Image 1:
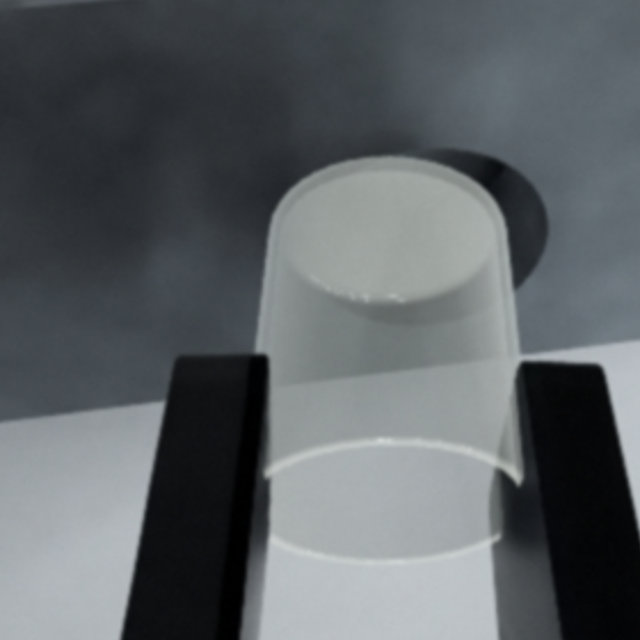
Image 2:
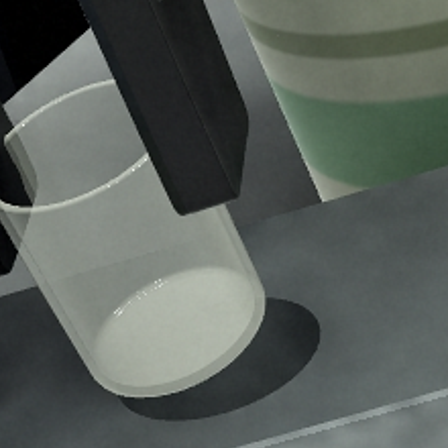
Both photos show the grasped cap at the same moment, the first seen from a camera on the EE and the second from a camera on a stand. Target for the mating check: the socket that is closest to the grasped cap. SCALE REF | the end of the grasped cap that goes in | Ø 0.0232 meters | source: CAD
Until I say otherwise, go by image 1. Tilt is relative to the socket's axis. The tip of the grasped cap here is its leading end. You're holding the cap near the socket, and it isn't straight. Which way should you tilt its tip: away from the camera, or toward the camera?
away
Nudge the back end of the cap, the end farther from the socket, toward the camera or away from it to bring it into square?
Toward the camera
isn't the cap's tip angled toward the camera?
yes
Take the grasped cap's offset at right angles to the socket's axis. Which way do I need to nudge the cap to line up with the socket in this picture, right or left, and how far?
Right, 3.7 mm
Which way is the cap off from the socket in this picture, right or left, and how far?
Left, 3.7 mm
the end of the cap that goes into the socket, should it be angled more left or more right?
left
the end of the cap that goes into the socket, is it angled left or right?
right
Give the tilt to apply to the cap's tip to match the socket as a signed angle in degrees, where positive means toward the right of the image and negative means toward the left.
-6°
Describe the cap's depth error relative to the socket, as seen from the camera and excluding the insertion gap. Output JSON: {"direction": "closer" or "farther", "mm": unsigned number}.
{"direction": "closer", "mm": 4.5}
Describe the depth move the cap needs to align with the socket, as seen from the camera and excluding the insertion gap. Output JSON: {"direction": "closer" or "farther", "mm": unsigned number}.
{"direction": "farther", "mm": 4.5}
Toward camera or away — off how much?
4.5 mm toward the camera.
